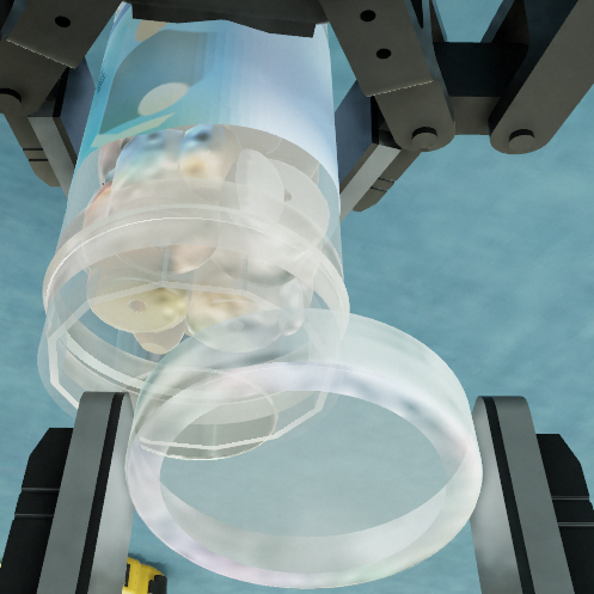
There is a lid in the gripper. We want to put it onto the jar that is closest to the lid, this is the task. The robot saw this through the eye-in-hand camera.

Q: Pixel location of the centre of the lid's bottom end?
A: (301, 436)
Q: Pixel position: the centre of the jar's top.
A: (187, 378)
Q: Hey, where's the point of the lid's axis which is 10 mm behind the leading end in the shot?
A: (301, 485)
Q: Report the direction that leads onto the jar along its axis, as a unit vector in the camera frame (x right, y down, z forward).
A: [0.01, -0.72, 0.69]
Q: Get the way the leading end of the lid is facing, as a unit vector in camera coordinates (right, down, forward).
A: [0.04, -0.59, 0.81]
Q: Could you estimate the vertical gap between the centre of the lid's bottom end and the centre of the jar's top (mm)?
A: 9.0 mm
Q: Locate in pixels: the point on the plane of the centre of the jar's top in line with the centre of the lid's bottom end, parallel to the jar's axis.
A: (300, 390)
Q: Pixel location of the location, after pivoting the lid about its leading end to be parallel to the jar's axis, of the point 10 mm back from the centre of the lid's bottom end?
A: (303, 492)
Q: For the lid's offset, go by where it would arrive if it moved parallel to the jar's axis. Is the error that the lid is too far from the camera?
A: Yes
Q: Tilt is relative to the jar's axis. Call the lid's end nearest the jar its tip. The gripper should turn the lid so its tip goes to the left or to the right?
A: So the tip goes to the left.
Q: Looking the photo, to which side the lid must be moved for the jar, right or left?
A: Left
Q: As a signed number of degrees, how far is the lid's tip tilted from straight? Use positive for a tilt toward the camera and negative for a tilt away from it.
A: -10.2°
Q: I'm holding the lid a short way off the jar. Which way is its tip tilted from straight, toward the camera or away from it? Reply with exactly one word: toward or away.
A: away
